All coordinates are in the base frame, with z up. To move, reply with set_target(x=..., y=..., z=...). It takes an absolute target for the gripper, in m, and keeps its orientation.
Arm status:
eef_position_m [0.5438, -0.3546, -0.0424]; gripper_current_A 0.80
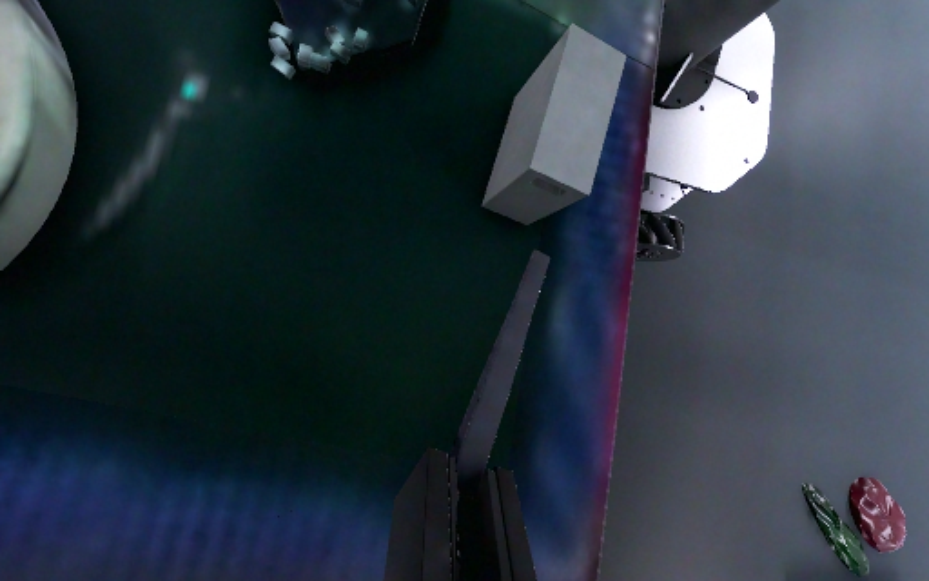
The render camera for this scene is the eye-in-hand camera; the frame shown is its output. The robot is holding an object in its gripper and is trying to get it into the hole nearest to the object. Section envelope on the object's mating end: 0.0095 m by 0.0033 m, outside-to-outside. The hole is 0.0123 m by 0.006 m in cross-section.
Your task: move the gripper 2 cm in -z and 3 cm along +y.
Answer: set_target(x=0.5438, y=-0.3246, z=-0.0624)
